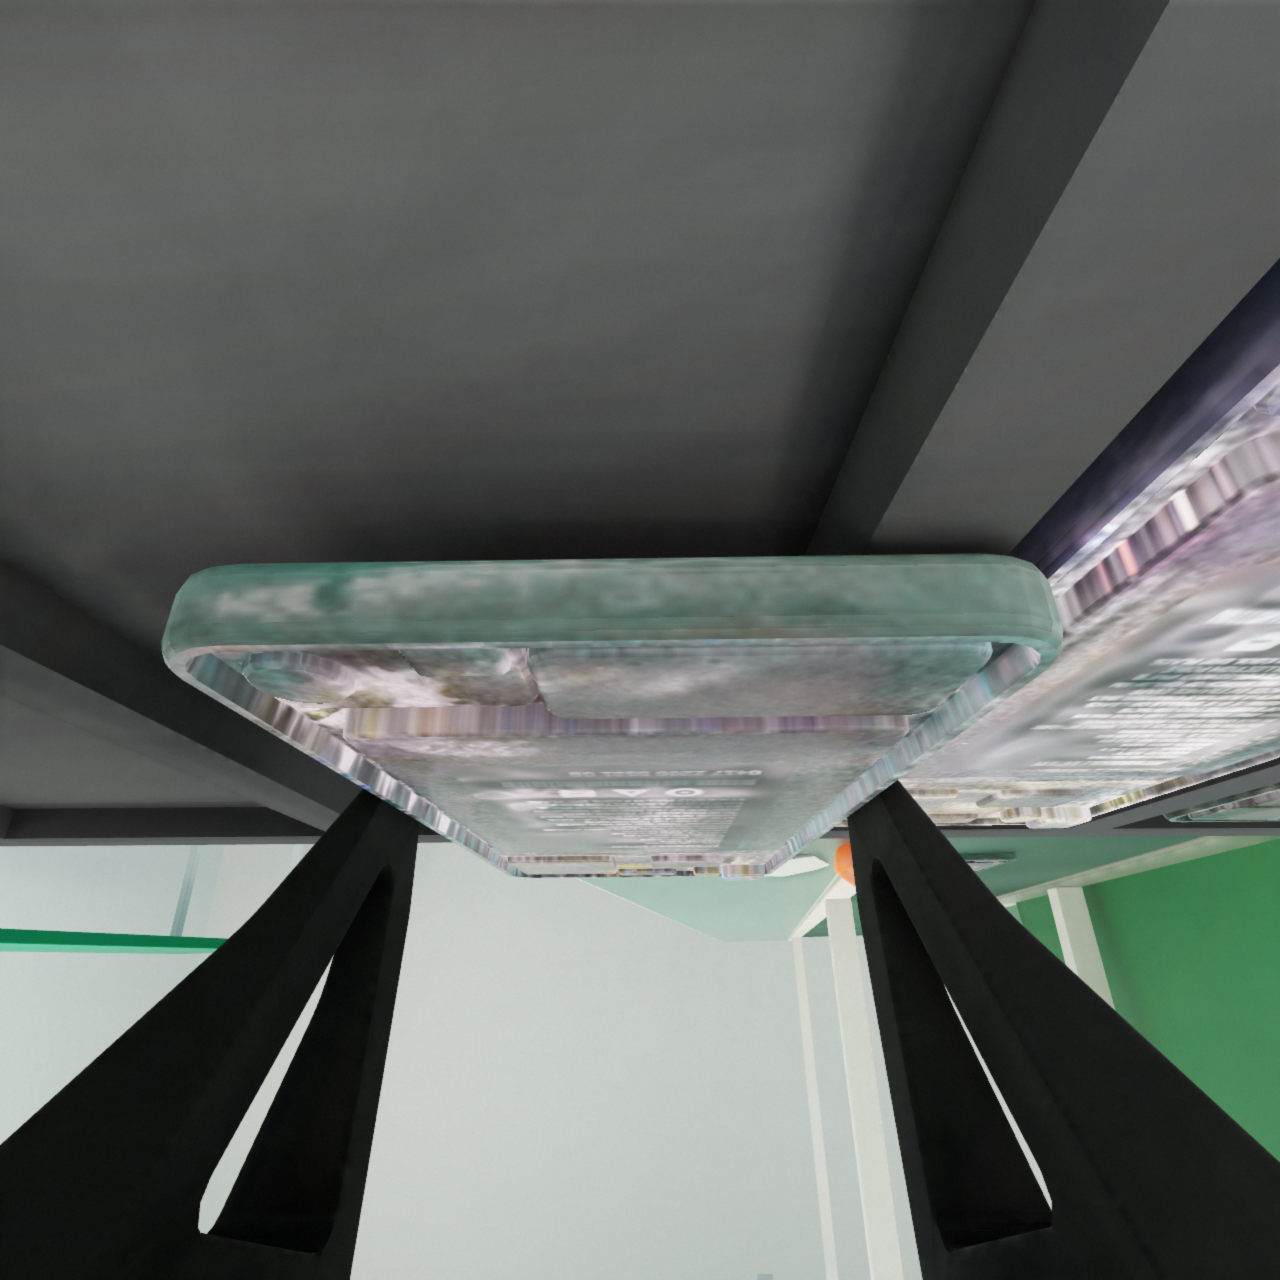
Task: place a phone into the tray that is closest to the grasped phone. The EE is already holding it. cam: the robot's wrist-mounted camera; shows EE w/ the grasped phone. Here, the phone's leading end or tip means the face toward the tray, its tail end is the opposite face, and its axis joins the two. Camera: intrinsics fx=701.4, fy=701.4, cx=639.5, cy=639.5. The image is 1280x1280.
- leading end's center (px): (633, 787)
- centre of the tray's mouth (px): (474, 728)
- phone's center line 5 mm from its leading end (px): (633, 814)
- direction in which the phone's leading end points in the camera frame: [-0.01, -0.91, 0.42]
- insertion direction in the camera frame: [-0.02, -0.91, 0.42]
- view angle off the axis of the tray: 72°
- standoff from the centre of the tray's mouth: 2.1 mm
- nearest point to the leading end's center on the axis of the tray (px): (473, 741)
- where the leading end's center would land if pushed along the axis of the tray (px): (633, 776)
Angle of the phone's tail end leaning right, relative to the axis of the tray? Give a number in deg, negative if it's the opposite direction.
-1
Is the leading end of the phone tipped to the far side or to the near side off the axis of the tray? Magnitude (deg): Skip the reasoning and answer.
0°
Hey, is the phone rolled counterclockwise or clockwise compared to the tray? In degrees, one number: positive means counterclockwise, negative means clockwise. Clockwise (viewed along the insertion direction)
1
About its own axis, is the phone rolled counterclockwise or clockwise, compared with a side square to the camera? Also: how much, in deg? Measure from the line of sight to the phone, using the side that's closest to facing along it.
1° counterclockwise
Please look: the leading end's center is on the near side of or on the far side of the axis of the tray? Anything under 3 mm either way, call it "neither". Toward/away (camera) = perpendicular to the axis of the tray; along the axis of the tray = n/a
far side
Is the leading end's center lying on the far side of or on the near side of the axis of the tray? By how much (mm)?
28.3 mm to the far side
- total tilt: 1°
